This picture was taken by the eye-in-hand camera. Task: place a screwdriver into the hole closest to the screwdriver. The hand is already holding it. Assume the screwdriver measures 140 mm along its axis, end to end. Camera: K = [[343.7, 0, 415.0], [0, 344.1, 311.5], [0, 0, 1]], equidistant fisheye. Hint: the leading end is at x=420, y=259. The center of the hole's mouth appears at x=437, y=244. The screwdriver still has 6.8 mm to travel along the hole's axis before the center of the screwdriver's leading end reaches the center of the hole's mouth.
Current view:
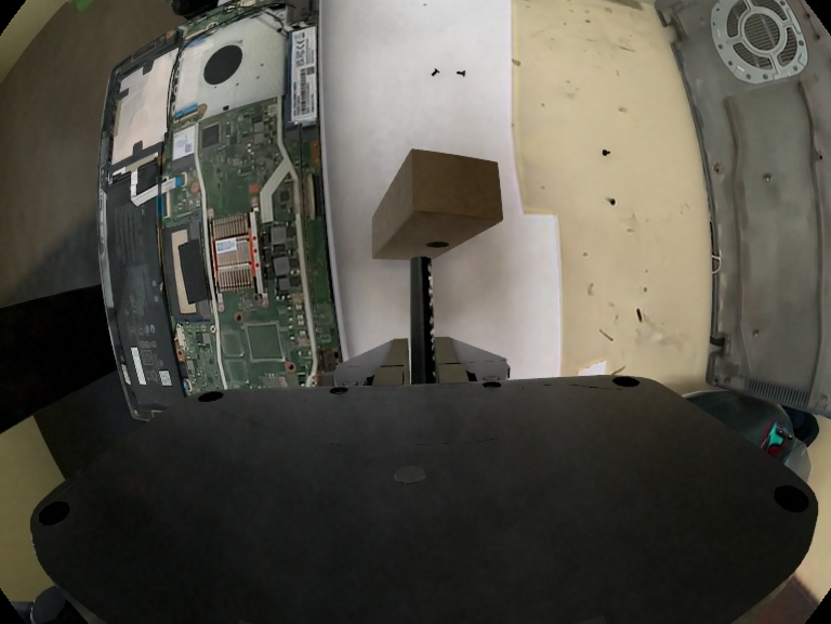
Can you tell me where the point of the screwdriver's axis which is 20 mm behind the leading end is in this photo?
x=422, y=305

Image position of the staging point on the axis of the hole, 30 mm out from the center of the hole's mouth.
x=439, y=313

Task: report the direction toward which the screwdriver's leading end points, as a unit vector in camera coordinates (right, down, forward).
[-0.03, -0.99, 0.13]

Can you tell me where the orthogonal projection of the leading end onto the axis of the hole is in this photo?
x=438, y=260

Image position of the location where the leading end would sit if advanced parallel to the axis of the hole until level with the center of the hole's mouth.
x=420, y=244

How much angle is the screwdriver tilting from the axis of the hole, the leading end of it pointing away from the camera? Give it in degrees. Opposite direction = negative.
5
